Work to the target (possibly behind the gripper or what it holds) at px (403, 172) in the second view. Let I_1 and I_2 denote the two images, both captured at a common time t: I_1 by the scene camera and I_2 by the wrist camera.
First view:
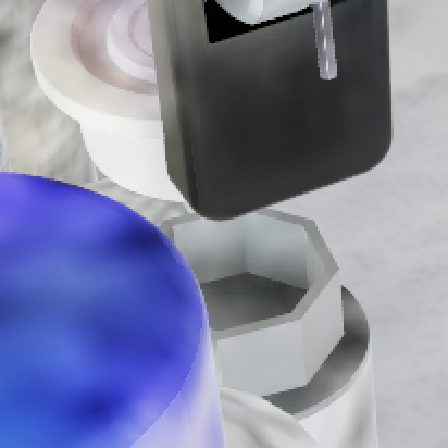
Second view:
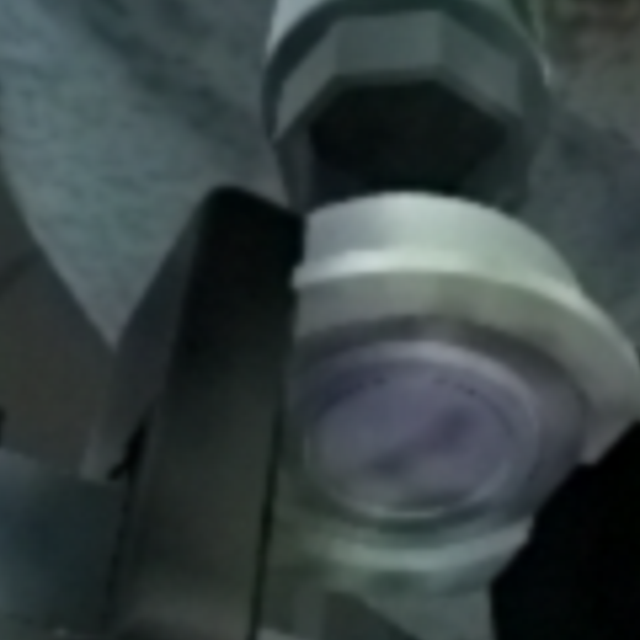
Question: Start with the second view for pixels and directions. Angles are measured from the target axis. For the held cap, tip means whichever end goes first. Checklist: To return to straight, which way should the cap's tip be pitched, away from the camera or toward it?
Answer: The tip should be pitched 4° toward the camera.

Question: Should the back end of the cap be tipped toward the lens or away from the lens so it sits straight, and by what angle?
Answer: Away from the lens, 4°

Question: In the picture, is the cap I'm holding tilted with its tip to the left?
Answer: Yes

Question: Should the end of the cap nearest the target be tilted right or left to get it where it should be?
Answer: right

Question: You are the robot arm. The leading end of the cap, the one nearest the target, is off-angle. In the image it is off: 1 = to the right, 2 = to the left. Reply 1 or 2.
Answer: 2

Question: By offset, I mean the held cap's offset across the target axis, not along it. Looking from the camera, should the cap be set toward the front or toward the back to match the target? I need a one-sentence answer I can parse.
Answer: It should be set toward the front.

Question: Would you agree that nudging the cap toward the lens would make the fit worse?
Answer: No

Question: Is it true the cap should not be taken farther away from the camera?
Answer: Yes
